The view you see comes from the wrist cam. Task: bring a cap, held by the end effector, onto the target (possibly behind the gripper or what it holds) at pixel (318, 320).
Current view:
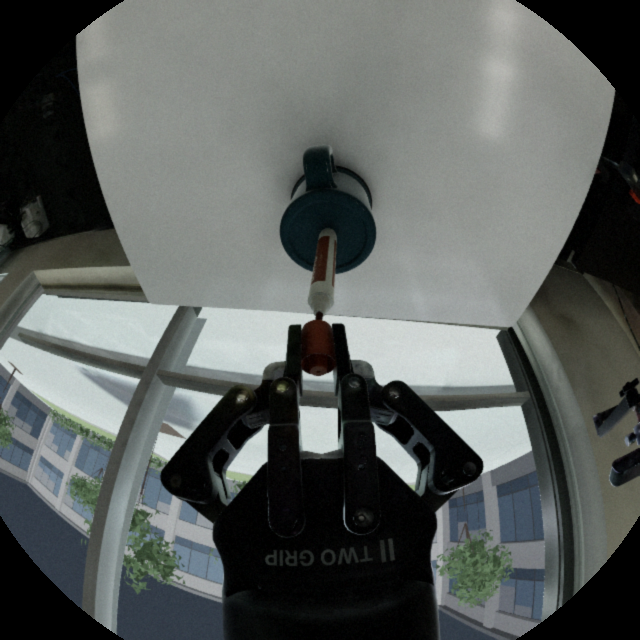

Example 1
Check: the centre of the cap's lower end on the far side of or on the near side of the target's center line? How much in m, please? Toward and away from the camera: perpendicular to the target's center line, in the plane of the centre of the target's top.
Near side, 0.0015 m

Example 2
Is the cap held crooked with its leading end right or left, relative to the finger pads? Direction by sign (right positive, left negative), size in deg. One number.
+1

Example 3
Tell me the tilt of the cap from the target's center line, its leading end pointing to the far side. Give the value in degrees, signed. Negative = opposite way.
+5

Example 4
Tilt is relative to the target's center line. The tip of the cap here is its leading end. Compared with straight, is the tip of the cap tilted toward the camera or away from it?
The tip is tilted 5° away from the camera.

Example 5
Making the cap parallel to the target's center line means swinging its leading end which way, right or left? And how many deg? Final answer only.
Right, 6°

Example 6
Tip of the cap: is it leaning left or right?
Left.
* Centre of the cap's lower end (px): [317, 330]
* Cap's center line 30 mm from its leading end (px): [318, 370]
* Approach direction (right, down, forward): [0.08, -0.73, 0.68]
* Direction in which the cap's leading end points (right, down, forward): [-0.03, -0.67, 0.74]
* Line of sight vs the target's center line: 47°

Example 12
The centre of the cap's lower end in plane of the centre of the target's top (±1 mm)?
No
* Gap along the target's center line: 0.0098 m
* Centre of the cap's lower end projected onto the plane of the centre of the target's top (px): [318, 318]
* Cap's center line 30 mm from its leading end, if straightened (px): [312, 373]
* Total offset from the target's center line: 0.0015 m
